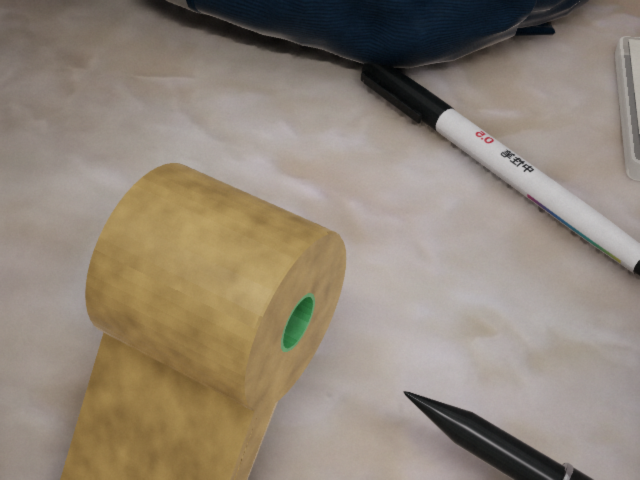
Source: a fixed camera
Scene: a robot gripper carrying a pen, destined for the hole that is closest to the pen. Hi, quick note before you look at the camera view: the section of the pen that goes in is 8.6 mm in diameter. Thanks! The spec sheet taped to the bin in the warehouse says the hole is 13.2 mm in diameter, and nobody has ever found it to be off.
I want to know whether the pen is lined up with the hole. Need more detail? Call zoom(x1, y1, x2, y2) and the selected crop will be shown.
zoom(250, 190, 540, 480)
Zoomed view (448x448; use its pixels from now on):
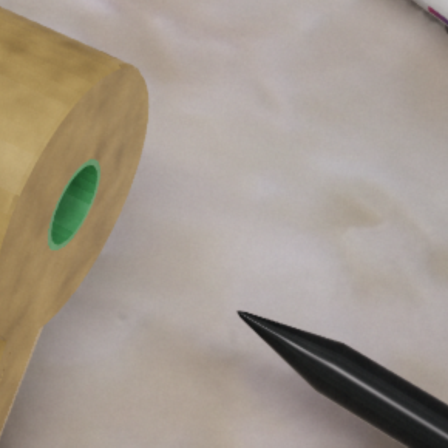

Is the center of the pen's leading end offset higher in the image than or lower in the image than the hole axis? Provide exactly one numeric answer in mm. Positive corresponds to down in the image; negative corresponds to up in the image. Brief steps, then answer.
Leading end at [236, 311], hole at [74, 205]
Gap along the axis ≈ 28.1 mm
Pushed straight in, it lands at [77, 233]
Its miss has a component of 24.0 px down in the image
Scale that way ≈ 6.51 px/mm
Offset = 24.0 / 6.51 = 3.7 mm
Final answer: 3.7

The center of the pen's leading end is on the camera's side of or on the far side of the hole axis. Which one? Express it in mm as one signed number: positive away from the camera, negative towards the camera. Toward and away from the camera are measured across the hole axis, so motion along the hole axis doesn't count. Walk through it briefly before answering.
Leading end at [236, 311], hole at [74, 205]
Gap along the axis ≈ 28.1 mm
Pushed straight in, it lands at [77, 233]
Its miss has a component of 15.4 px away from the camera
Scale that way ≈ 2.11 px/mm
Offset = 15.4 / 2.11 = 7.3 mm
Final answer: 7.3

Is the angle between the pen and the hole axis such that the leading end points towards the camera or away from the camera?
Towards

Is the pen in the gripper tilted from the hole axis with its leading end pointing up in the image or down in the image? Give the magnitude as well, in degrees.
Up, 5 deg

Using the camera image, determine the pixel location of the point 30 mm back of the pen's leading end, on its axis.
[411, 416]

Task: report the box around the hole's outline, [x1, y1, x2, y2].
[51, 164, 97, 244]

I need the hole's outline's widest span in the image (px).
87 px

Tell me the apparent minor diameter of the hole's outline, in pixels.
29 px

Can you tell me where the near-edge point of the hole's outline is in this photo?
[61, 198]

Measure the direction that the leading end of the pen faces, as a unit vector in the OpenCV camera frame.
[-0.86, -0.51, 0.10]

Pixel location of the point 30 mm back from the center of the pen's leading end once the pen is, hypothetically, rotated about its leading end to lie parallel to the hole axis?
[421, 401]

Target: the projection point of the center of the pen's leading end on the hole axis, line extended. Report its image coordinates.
[237, 284]
